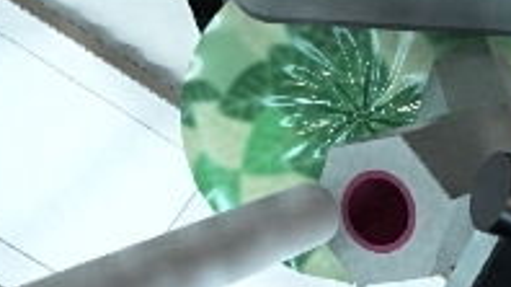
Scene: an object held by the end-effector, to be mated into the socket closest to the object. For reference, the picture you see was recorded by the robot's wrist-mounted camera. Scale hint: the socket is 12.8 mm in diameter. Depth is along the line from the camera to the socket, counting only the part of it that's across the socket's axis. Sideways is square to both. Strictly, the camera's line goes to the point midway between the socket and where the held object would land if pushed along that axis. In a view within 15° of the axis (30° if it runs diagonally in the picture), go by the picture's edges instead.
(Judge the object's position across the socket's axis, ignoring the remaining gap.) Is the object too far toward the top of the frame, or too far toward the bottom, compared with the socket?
Too far toward the top

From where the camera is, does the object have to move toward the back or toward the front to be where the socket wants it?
front
